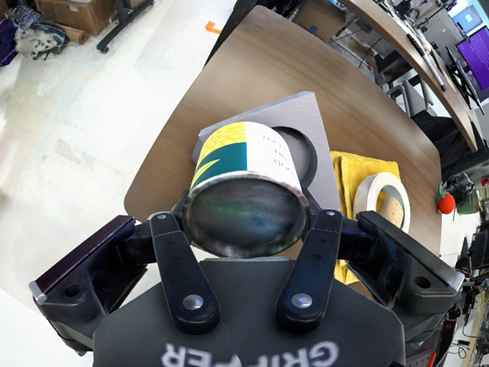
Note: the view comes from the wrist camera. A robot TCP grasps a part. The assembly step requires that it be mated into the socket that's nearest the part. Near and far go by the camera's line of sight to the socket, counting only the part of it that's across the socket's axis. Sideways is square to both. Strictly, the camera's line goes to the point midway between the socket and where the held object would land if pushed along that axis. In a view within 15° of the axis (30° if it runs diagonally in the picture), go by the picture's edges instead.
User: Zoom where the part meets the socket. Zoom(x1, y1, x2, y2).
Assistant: zoom(70, 30, 350, 310)
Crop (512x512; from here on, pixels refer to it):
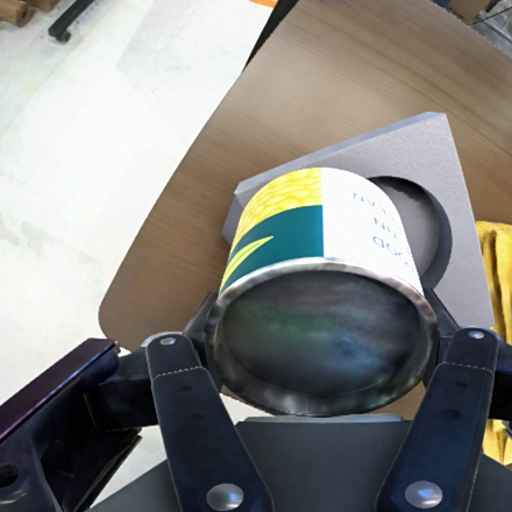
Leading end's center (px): (320, 243)
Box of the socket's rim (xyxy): [307, 176, 452, 316]
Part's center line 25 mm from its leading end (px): (320, 285)
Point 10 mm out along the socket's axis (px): (387, 259)
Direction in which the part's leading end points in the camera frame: [0.00, -0.63, 0.78]
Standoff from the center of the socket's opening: 12.7 mm
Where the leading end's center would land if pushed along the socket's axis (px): (317, 233)
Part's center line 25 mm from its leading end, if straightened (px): (326, 269)
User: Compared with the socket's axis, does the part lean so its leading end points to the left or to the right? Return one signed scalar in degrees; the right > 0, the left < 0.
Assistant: 10
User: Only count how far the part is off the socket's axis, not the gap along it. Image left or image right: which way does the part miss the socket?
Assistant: Image left
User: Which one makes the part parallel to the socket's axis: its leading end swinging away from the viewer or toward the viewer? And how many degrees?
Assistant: Away, 12°
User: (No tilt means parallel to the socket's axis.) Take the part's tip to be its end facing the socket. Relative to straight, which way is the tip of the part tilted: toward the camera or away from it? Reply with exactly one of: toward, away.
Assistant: toward
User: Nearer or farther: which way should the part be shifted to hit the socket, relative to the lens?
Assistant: Farther
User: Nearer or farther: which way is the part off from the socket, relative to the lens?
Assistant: Nearer
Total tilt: 15°
